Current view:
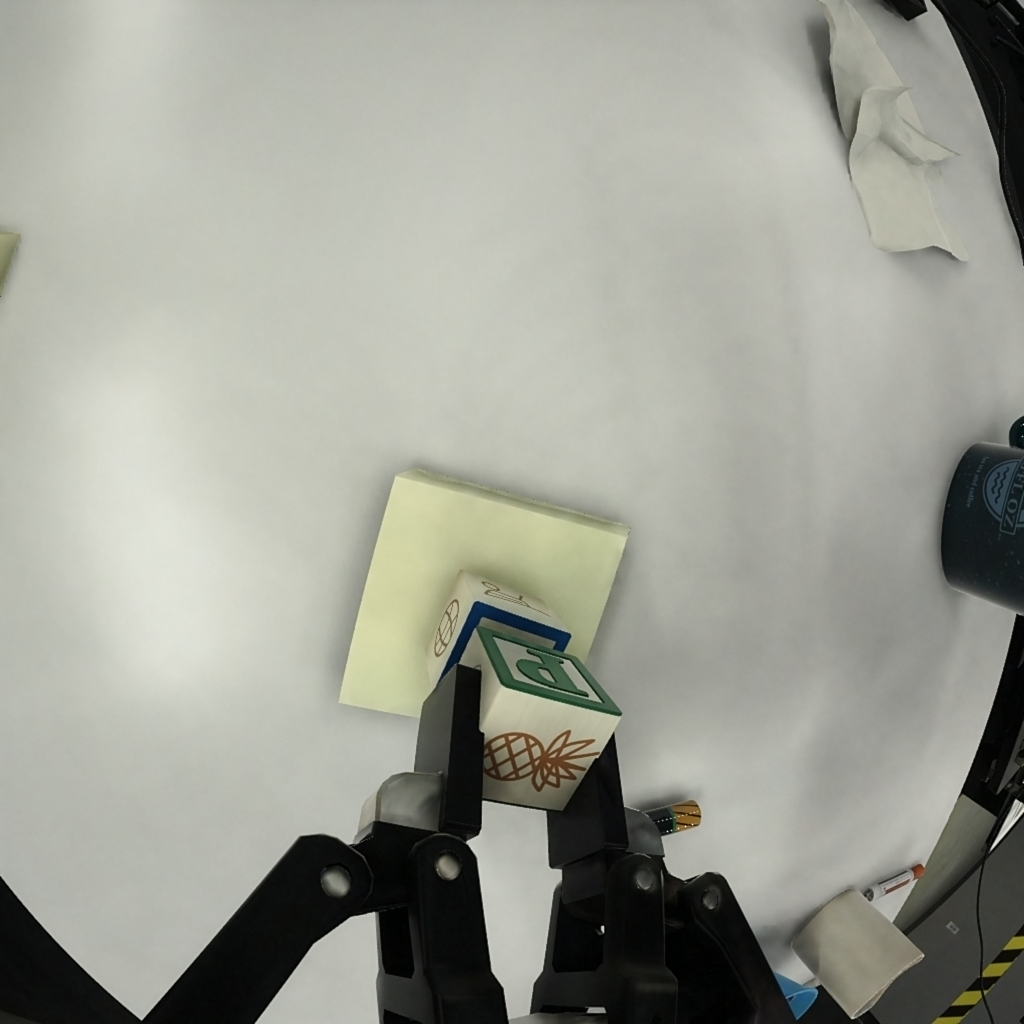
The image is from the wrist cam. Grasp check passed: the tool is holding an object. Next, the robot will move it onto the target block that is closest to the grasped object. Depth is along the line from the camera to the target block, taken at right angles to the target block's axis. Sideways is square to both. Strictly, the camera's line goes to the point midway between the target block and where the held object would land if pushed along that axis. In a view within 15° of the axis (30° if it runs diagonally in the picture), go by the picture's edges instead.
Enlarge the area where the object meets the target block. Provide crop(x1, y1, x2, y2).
crop(360, 500, 660, 800)
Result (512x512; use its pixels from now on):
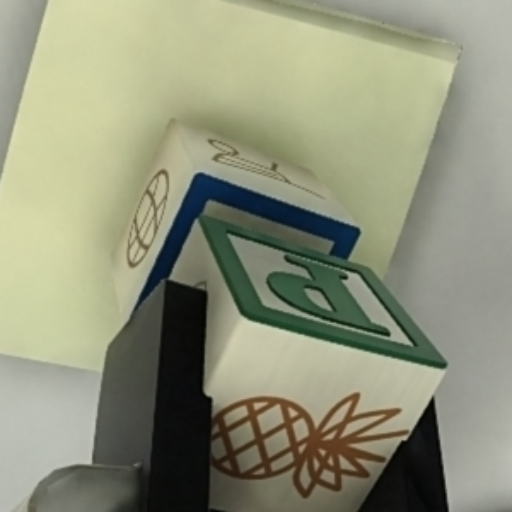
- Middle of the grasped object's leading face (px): [247, 323]
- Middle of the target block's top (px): [244, 283]
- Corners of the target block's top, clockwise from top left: [196, 170], [364, 228], [287, 379], [123, 334]
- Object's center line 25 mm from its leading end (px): [292, 417]
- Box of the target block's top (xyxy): [123, 170, 364, 379]
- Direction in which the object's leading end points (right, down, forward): [-0.24, -0.19, 0.95]
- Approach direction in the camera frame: [-0.23, -0.18, 0.96]
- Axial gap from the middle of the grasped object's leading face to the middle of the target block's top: 6.4 mm
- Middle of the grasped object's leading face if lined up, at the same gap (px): [254, 302]
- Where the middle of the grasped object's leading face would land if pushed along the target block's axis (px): [238, 303]
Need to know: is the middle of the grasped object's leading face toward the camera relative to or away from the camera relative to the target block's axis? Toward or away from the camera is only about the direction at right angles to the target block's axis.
Away
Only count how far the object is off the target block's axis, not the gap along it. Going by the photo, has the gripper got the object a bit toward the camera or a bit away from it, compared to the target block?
A bit away from the camera, 3.0 mm.
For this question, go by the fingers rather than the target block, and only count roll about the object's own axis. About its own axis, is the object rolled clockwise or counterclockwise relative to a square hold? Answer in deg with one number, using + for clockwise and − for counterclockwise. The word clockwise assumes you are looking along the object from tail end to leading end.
0
